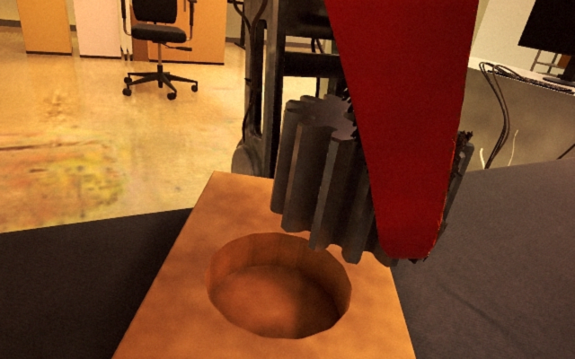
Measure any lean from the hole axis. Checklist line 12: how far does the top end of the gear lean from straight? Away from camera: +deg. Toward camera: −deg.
1.5°

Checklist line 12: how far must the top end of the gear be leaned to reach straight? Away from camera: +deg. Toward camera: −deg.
-1.5°

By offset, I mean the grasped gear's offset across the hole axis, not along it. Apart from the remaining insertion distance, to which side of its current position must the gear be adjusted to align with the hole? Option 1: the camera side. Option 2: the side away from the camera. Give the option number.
2

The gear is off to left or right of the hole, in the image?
Right

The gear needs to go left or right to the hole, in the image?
Left

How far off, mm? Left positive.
-15.8 mm
